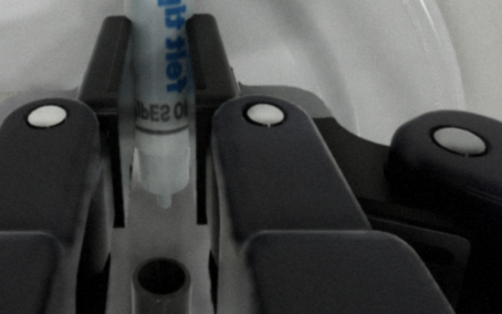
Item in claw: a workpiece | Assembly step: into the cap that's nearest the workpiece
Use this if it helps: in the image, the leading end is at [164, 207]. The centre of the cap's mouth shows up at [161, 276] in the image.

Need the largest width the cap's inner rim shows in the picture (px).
48

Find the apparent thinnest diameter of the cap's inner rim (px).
35

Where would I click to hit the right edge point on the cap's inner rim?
[185, 276]

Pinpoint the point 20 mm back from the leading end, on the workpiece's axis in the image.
[162, 132]

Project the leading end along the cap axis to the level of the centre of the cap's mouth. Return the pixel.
[164, 286]

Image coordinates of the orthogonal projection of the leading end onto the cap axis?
[161, 198]

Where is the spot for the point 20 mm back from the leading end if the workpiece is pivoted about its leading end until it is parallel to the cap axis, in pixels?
[164, 127]

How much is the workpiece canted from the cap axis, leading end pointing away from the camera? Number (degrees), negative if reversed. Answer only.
7

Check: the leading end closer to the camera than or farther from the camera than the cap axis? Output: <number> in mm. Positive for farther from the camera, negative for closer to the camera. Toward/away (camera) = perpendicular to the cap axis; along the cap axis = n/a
-3.4

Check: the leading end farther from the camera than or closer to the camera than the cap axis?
Closer

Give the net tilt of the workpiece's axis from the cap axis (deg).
7
